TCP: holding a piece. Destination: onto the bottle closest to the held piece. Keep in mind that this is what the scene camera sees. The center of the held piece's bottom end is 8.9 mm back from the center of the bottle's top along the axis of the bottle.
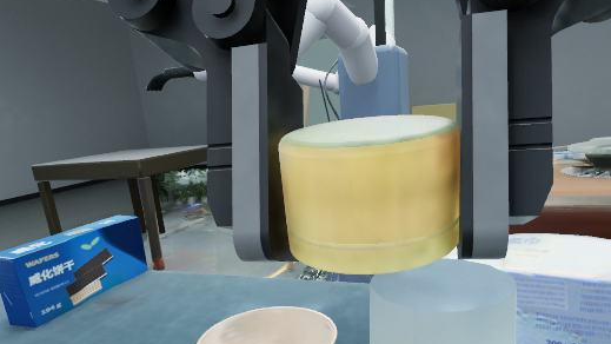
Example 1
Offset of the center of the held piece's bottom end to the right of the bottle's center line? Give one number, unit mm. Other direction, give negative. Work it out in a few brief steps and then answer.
Bottom at (372, 238), bottle at (440, 281)
Gap along the axis ≈ 8.9 mm
Pushed straight on, it lands at (374, 281)
Its miss has a component of 65.5 px to the left
Scale that way ≈ 5.21 px/mm
Offset = 65.5 / 5.21 = 12.6 mm
Answer: -12.6
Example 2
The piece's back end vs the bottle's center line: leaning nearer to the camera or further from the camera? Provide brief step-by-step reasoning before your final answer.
Bottom at (372, 238)
20 mm back along its center line: (365, 133)
If it were straight, that would be at (367, 132)
The difference has a component of 1.0 px nearer to the camera
At about 0.56 px/mm, that's 1.0 / 0.56 = 1.8 mm
Its back end leans asin(1.8 / 20) = 5° that way, so its bottom points further from the camera
Answer: nearer
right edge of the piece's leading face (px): (459, 235)
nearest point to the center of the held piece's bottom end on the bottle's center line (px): (440, 236)
